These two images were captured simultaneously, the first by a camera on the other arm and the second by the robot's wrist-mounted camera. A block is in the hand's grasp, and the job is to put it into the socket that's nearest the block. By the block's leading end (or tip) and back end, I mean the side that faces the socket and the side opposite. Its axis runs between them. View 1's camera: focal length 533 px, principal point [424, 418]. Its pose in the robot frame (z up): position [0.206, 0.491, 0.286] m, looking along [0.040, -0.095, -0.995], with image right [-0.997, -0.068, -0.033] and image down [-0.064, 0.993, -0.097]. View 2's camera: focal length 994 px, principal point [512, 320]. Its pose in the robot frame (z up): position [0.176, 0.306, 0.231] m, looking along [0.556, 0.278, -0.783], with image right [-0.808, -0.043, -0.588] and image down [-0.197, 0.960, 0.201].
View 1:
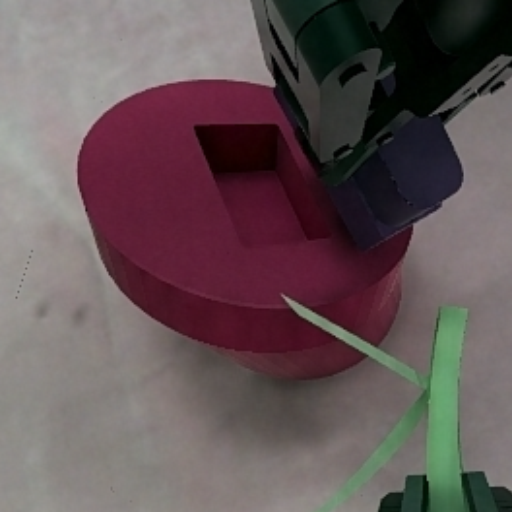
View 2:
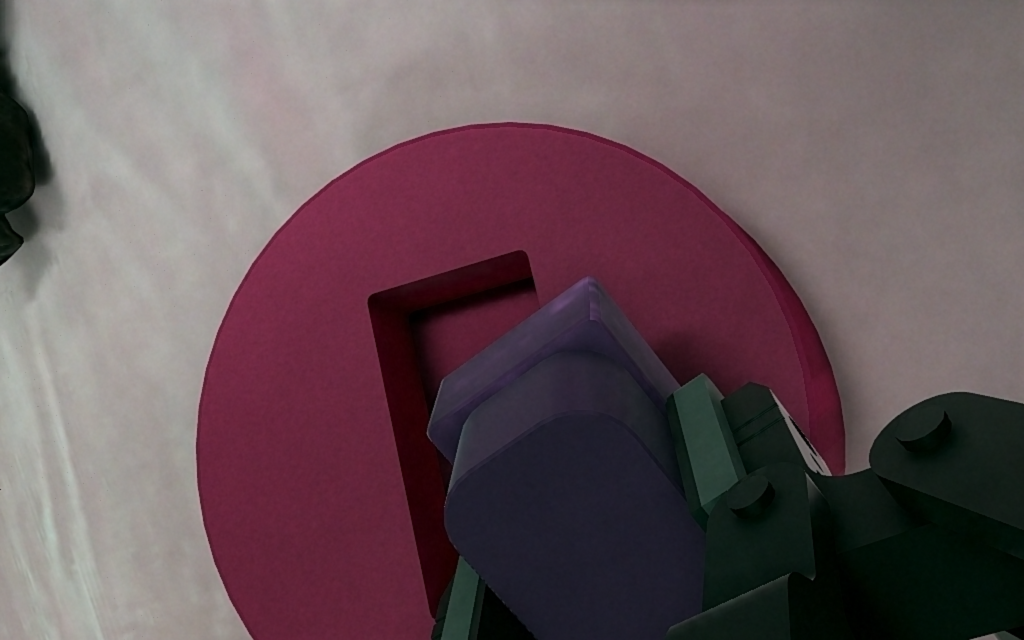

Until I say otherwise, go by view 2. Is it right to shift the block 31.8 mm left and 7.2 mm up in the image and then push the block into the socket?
Not yet. Swing the block's back end 10 deg left and 28 deg up in the image, pivoting on its leading end. Roll it 20 deg clockwise, as seen from its back end. Then make that move, and push it straight in.
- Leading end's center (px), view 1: [351, 160]
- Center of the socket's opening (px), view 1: [261, 180]
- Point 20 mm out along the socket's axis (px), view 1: [263, 134]
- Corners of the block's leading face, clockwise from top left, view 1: [270, 89], [340, 64], [420, 220], [361, 253]
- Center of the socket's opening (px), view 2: [479, 432]
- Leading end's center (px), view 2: [627, 469]
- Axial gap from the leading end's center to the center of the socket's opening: 19.2 mm
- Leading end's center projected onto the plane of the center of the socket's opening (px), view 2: [643, 469]
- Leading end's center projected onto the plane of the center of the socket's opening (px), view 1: [343, 200]
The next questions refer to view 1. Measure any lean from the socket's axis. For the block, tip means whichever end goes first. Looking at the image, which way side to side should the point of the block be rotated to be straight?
Right
